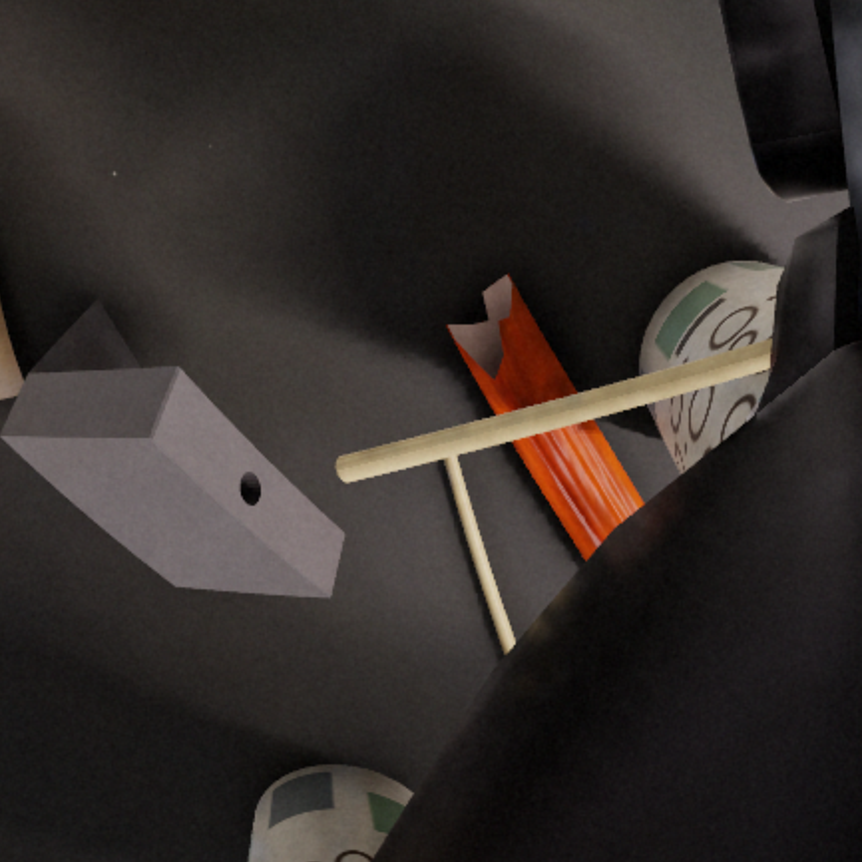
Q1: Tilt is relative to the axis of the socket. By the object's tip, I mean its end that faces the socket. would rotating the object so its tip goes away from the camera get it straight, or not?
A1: yes
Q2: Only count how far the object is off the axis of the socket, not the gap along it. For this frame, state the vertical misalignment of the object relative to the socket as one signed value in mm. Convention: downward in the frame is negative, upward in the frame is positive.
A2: +3 mm
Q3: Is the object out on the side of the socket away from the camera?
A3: Yes
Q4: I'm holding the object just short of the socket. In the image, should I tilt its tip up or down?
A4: Up
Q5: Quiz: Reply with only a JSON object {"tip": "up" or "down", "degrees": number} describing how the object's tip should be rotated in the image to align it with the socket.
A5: {"tip": "up", "degrees": 11}
